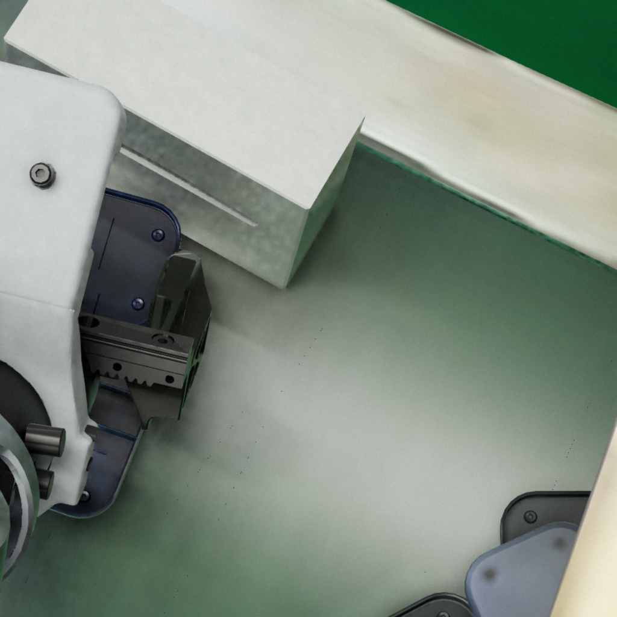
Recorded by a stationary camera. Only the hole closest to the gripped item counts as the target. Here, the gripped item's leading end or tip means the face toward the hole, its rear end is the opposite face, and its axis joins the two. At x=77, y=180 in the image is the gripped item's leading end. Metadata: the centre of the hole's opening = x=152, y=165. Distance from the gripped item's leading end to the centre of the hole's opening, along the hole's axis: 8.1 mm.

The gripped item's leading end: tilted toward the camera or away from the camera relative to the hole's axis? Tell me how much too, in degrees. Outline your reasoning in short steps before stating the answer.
If it were straight, the gripped item would be seen about 73° from end-on
It's seen about 75° from end-on
Its rear end leans 75 - 73 = 2° away from the camera, so its leading end points toward the camera
Answer: Toward, 2°

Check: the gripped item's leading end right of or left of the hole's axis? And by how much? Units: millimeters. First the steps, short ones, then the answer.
Leading end at x=77, y=180, hole at x=152, y=165
Gap along the axis ≈ 8.1 mm
Pushed straight in, it lands at x=91, y=158
Its miss has a component of 54.6 px left
Scale that way ≈ 3.4 px/mm
Offset = 54.6 / 3.4 = 16.1 mm
Answer: Left, 16.1 mm

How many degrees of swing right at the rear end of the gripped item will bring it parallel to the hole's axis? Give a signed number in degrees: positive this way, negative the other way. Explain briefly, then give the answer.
Leading end at x=77, y=180
10 mm back along its center line: x=68, y=211
If it were straight, that would be at x=60, y=207
The difference has a component of 8.8 px right
At about 3.37 px/mm, that's 8.8 / 3.37 = 2.6 mm
Its rear end leans asin(2.6 / 10) = 15° that way, so its leading end points left
Answer: -15

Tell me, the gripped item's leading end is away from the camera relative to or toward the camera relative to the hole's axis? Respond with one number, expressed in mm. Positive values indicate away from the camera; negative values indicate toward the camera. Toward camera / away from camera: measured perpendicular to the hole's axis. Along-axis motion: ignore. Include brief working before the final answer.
Leading end at x=77, y=180, hole at x=152, y=165
Gap along the axis ≈ 8.1 mm
Pushed straight in, it lands at x=91, y=158
Its miss has a component of 27.0 px away from the camera
Scale that way ≈ 1.05 px/mm
Offset = 27.0 / 1.05 = 25.7 mm
Answer: 25.7
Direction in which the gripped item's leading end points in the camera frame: [0.25, -0.94, 0.23]
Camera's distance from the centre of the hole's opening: 60.8 cm
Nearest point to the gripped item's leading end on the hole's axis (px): x=138, y=187
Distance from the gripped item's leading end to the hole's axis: 30.3 mm
